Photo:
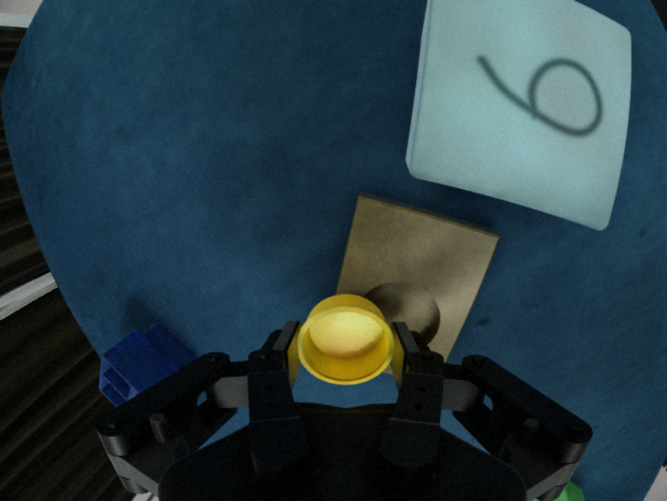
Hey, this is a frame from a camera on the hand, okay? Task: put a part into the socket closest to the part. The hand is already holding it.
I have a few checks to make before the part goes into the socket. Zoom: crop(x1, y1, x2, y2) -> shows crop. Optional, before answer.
crop(210, 200, 490, 480)
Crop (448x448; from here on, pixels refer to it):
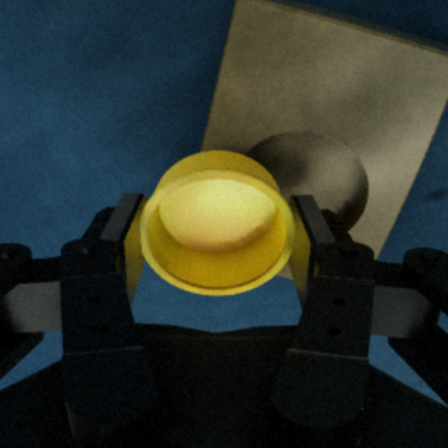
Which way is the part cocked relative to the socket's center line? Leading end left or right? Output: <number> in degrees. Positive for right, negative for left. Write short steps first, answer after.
Leading end at [217, 205]
10 mm back along its center line: [217, 222]
If it were straight, that would be at [211, 222]
The difference has a component of 5.7 px right
At about 3.21 px/mm, that's 5.7 / 3.21 = 1.8 mm
Its tail end leans asin(1.8 / 10) = 10° that way, so its leading end points left
Answer: -10
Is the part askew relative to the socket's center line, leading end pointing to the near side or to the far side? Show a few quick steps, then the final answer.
Leading end at [217, 205]
10 mm back along its center line: [217, 222]
If it were straight, that would be at [211, 222]
The difference has a component of 0.8 px to the near side
At about 2.56 px/mm, that's 0.8 / 2.56 = 0.3 mm
Its tail end leans asin(0.3 / 10) = 2° that way, so its leading end points to the far side
Answer: far side
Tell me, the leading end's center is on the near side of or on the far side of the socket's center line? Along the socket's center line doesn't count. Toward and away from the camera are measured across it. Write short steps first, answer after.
Leading end at [217, 205], socket at [299, 193]
Gap along the axis ≈ 8.6 mm
Pushed straight in, it lands at [222, 191]
Its miss has a component of 13.3 px to the far side
Scale that way ≈ 2.49 px/mm
Offset = 13.3 / 2.49 = 5.3 mm
Answer: far side
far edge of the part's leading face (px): [209, 254]
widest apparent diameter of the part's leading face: 126 px
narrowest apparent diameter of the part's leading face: 105 px
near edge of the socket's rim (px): [314, 131]
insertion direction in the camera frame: [0.22, -0.32, 0.92]
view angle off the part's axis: 33°
